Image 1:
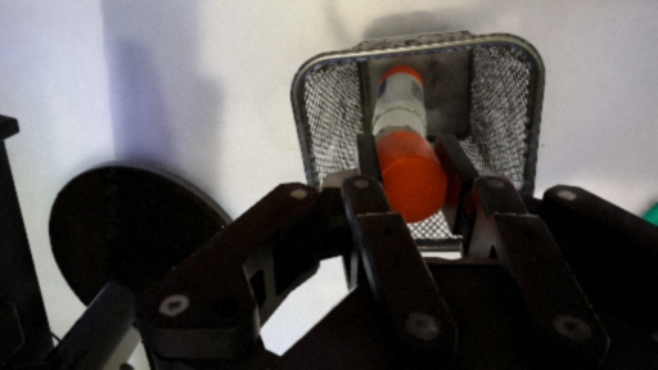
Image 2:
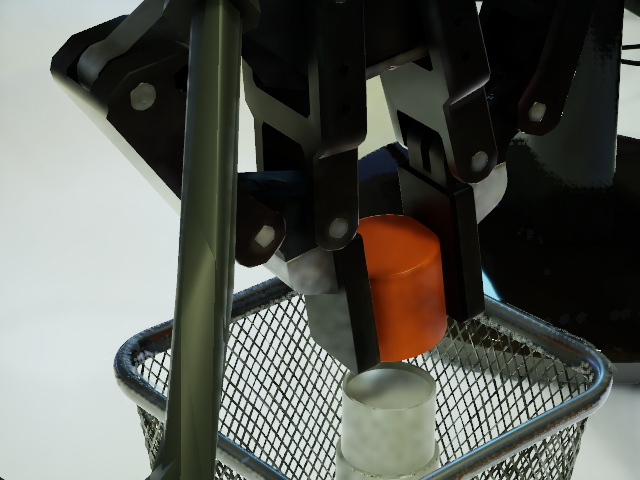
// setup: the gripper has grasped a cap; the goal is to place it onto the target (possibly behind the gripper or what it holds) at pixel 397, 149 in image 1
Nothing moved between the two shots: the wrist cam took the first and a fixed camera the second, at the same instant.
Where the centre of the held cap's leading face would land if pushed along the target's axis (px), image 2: [390, 391]
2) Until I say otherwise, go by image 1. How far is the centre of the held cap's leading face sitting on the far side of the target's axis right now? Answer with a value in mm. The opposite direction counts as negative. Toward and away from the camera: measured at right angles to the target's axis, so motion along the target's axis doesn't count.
-2.4
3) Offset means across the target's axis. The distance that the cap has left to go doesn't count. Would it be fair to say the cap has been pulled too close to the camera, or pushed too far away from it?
pulled
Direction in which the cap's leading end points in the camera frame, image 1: [0.01, -0.46, 0.89]
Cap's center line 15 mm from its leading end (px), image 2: [386, 278]
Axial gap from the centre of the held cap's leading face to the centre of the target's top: 18.6 mm
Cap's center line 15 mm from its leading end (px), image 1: [406, 179]
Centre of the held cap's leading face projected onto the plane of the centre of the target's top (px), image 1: [401, 144]
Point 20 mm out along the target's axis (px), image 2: [391, 316]
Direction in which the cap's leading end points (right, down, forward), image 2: [0.11, 0.82, 0.56]
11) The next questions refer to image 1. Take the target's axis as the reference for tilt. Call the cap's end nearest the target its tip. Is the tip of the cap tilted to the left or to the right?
The tip is tilted to the left.
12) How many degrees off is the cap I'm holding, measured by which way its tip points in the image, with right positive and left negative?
-9.0°
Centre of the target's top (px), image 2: [389, 385]
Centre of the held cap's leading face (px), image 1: [400, 163]
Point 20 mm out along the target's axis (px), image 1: [396, 169]
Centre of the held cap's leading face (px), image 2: [391, 327]
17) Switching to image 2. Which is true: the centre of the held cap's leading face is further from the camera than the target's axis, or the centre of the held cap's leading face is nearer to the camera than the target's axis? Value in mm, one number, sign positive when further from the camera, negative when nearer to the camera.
-2.9
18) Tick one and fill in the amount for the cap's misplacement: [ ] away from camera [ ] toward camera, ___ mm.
Toward camera, 2.9 mm
